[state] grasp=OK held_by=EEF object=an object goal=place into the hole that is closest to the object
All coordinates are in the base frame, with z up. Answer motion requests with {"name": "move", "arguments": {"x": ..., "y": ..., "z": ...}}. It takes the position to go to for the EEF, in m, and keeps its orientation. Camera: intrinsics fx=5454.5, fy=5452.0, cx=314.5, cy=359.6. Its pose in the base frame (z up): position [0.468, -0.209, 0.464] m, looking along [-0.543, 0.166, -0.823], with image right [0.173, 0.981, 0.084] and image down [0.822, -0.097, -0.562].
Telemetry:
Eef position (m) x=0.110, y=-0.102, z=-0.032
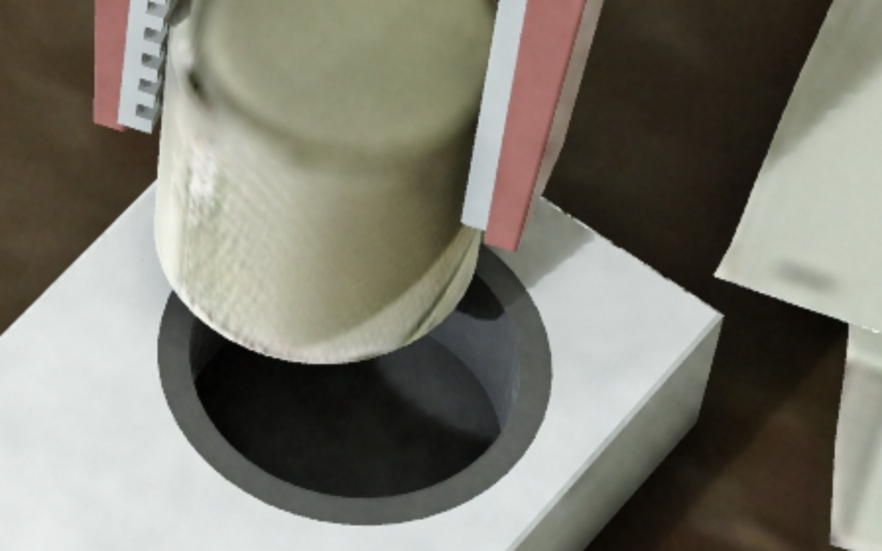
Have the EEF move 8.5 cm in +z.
{"name": "move", "arguments": {"x": 0.110, "y": -0.102, "z": 0.053}}
